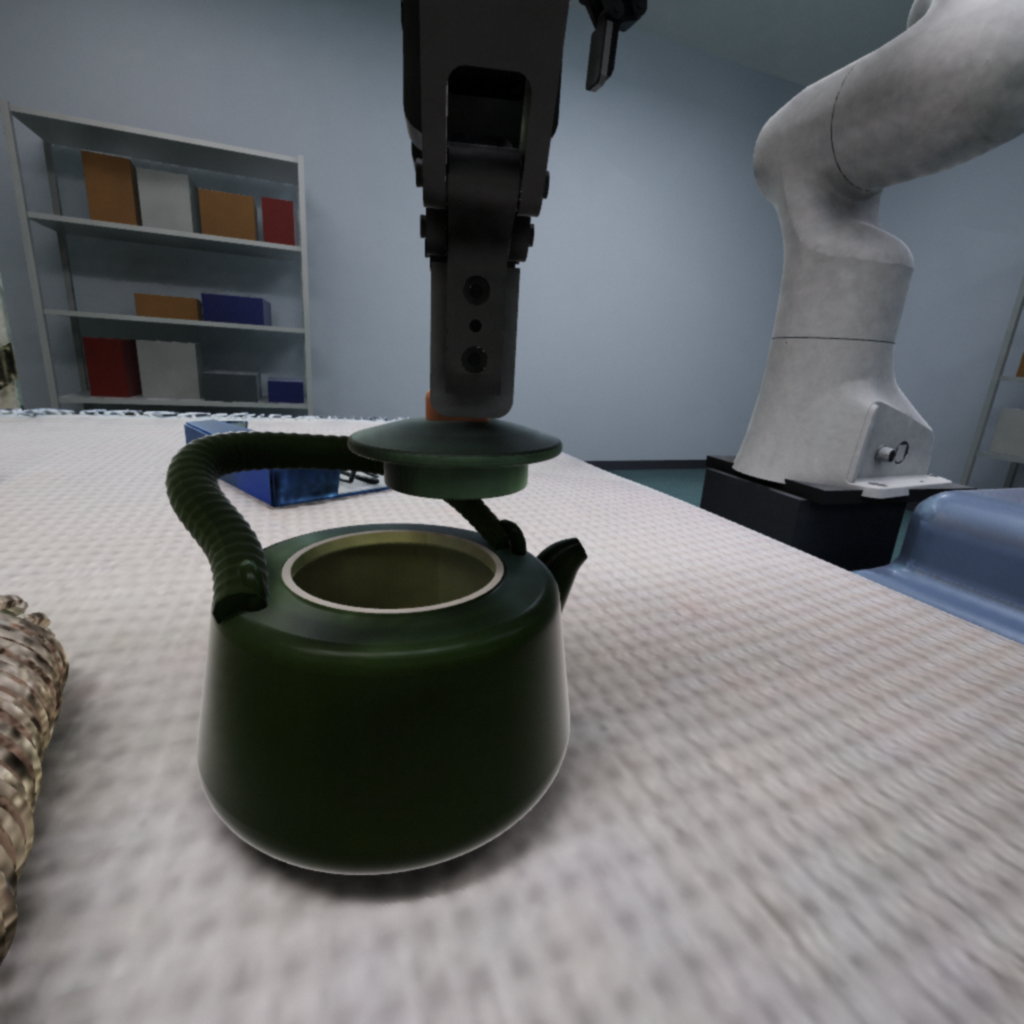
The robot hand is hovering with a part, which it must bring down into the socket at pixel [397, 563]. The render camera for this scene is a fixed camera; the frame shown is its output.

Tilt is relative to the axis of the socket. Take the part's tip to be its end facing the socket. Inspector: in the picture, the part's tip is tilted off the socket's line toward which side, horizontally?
Right

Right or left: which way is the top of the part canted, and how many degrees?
Left, 1.7 degrees

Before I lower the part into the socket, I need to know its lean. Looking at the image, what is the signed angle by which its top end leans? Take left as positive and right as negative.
1.7°

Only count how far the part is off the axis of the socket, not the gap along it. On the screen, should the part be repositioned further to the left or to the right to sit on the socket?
It should be repositioned further to the left.

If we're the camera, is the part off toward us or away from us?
away from us
